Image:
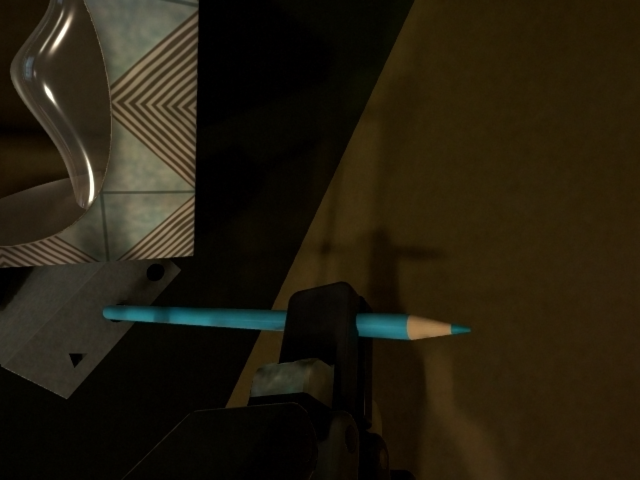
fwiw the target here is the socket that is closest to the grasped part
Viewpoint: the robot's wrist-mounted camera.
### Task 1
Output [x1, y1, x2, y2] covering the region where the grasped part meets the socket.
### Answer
[70, 270, 170, 370]
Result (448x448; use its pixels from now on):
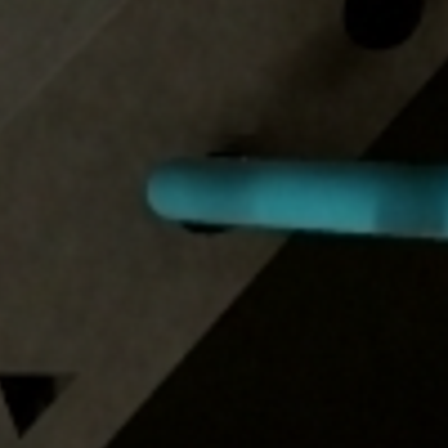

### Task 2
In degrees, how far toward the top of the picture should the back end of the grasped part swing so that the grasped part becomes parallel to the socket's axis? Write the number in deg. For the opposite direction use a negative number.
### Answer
-11

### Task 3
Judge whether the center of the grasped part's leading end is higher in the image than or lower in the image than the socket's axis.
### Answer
higher

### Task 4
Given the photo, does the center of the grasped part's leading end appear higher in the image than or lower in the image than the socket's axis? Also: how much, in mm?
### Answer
2.6 mm higher

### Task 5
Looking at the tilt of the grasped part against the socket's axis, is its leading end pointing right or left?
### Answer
left
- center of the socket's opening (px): (216,193)
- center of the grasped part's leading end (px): (174,188)
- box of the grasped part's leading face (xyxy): [142, 156, 204, 219]
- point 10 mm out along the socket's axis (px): (248,218)
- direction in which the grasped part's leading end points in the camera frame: [-0.82, 0.08, 0.57]
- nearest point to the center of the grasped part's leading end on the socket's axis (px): (222,198)
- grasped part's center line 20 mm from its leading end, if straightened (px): (238,241)
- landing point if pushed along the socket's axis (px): (168,183)
